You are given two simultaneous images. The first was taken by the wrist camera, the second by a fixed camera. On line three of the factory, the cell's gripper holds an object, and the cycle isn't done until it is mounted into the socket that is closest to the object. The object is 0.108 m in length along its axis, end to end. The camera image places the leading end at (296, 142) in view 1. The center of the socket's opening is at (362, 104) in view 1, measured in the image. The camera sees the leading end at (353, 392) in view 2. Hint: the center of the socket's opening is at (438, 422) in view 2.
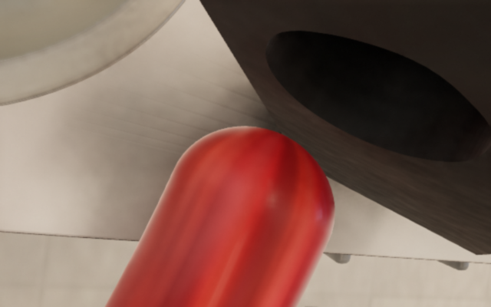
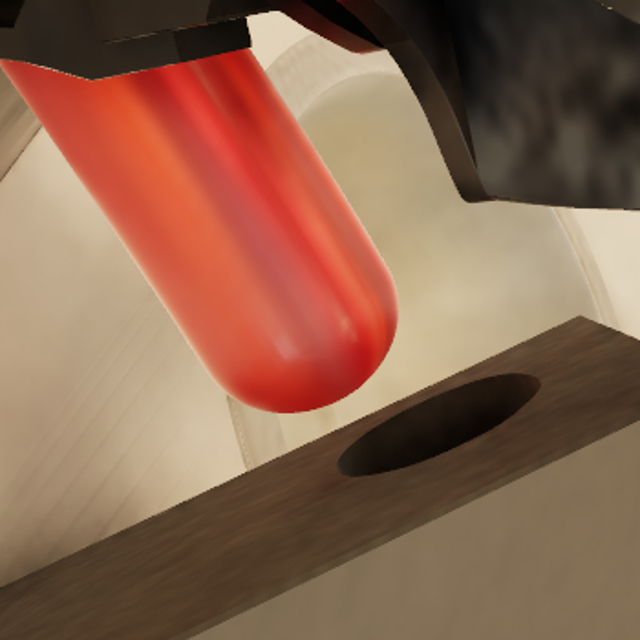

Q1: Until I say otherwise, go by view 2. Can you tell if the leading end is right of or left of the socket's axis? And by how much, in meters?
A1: 0.0080 m left
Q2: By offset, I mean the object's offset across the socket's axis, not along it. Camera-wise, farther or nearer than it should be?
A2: Farther
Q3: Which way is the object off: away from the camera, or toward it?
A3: away
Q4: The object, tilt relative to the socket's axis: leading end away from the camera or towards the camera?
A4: Towards
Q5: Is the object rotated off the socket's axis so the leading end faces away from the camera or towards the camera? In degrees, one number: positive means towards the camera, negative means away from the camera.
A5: 7
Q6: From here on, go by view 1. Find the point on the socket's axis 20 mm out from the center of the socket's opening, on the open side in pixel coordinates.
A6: (280, 245)
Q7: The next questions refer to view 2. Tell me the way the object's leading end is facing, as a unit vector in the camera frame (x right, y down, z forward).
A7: [0.57, 0.82, 0.10]
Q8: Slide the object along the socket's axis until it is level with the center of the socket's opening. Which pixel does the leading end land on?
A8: (374, 437)
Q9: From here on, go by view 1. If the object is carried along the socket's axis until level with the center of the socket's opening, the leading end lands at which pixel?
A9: (317, 107)
